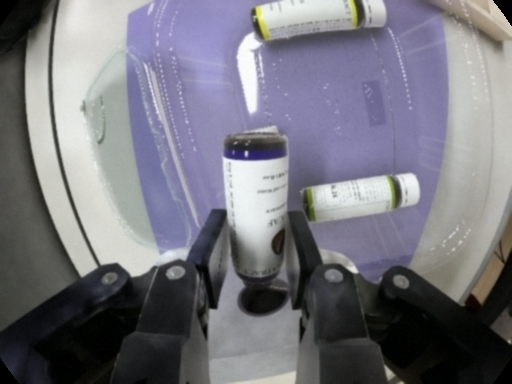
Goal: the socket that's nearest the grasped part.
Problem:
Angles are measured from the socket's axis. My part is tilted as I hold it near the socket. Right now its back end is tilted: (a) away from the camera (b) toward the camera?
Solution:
b

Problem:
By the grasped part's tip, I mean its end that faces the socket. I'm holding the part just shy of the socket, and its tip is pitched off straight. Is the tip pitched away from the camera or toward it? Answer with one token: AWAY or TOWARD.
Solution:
AWAY

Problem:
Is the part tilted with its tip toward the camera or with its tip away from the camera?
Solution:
It's tilted 7° with its tip away from the camera.

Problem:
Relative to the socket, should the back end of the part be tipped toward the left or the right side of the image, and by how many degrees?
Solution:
Toward the left side, 13 degrees

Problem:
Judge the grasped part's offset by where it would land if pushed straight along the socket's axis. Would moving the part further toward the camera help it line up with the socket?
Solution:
No

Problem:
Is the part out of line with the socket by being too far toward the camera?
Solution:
Yes
